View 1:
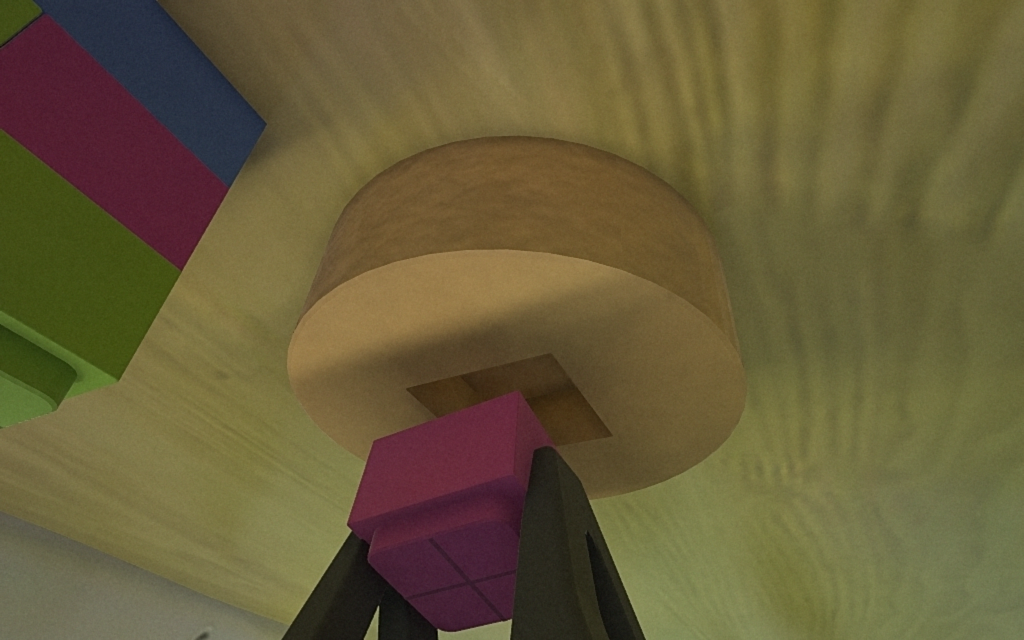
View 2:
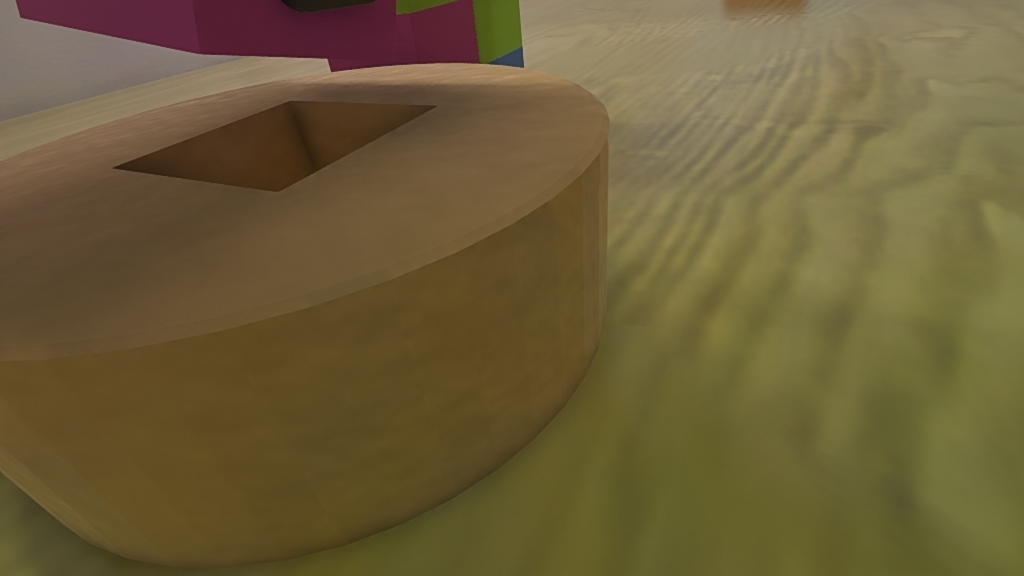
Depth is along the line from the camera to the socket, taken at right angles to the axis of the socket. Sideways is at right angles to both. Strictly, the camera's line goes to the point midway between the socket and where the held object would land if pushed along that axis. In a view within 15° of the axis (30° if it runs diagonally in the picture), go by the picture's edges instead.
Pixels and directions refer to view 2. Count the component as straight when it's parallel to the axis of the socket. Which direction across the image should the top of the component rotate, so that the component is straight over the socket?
Left
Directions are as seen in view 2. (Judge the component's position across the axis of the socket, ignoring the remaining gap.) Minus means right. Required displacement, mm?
-2.6 mm
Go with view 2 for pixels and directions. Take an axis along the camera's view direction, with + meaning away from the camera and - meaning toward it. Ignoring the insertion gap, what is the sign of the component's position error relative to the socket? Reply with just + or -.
+
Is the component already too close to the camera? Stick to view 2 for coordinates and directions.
No
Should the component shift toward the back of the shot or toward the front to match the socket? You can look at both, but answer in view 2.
Toward the front
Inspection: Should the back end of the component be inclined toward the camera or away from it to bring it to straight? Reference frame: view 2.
The back end should be inclined 2° toward the camera.
